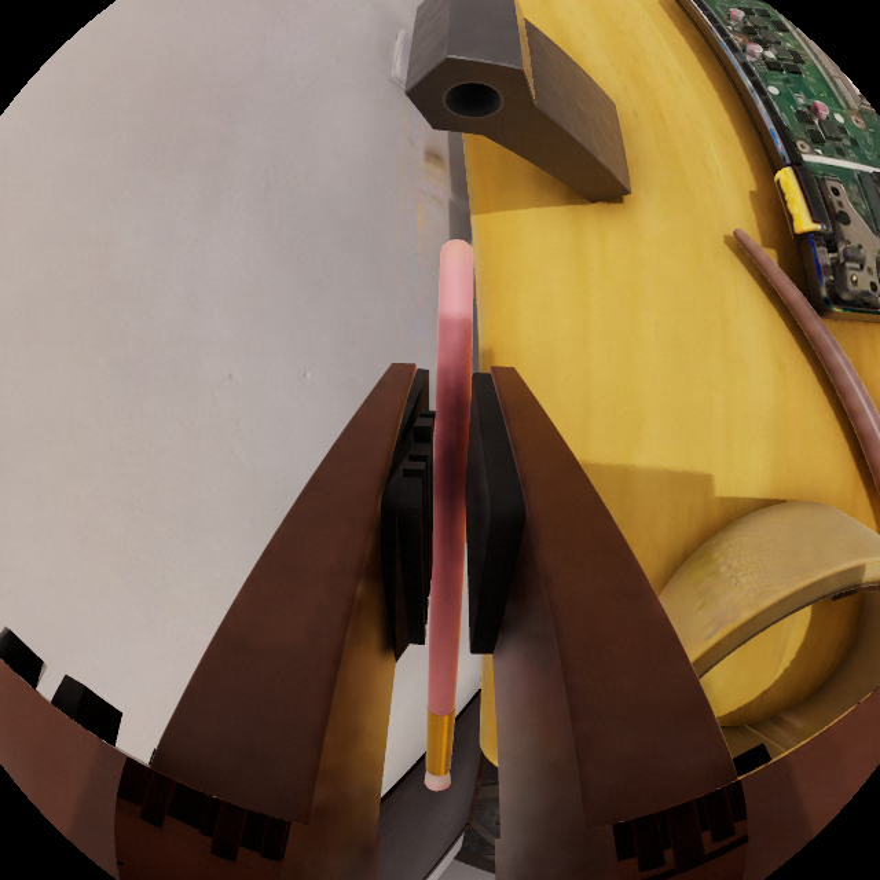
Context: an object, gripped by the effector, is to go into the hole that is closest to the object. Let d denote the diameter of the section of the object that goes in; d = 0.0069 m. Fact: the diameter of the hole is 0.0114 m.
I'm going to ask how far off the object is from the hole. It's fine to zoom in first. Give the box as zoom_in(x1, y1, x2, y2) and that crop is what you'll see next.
zoom_in(300, 30, 710, 440)
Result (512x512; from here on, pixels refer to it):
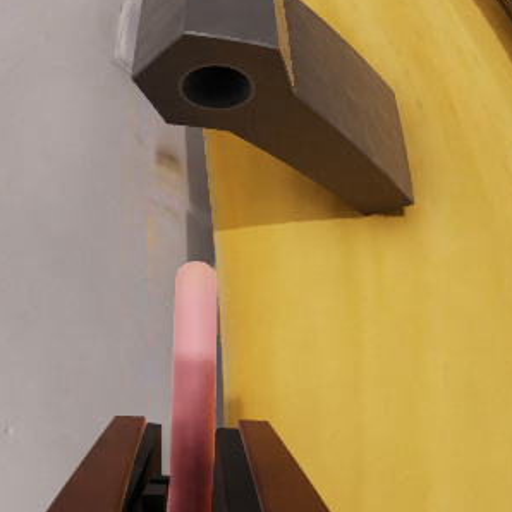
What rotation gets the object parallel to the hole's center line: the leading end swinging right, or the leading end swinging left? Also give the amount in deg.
1° right
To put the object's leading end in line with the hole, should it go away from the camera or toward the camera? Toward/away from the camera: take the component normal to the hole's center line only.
toward
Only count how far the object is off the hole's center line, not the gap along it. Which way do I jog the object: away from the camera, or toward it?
toward
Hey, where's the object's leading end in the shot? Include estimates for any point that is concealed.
x=196, y=264
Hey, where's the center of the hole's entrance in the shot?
x=216, y=88
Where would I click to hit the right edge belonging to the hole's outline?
x=251, y=90
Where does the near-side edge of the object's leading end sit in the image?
x=196, y=257
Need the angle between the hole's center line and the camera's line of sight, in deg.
45
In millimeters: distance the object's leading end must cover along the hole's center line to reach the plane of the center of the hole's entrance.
30 mm
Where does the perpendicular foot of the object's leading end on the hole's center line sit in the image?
x=214, y=233
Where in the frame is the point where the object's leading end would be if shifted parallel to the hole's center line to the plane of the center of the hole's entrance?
x=200, y=128
